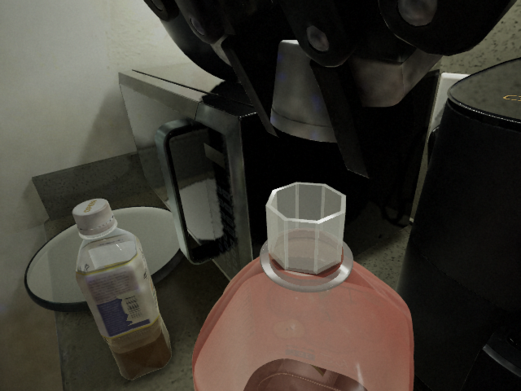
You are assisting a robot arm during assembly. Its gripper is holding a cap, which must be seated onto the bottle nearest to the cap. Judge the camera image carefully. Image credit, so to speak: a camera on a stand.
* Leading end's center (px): [320, 126]
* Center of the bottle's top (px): [306, 200]
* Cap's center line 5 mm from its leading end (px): [322, 110]
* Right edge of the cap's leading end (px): [372, 132]
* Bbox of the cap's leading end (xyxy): [270, 113, 371, 143]
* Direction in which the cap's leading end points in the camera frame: [-0.07, 0.87, 0.48]
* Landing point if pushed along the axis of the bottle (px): [317, 186]
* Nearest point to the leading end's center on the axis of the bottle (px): [307, 136]

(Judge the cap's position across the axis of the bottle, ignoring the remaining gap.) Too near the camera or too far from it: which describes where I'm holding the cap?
Too far from it.

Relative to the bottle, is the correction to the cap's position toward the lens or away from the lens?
Toward the lens

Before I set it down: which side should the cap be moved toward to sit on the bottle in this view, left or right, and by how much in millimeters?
Left, 3.6 millimeters

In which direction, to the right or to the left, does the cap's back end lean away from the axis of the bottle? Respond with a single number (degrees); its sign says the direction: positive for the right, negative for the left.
7

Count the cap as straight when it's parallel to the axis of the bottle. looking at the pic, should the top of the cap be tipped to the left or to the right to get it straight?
left
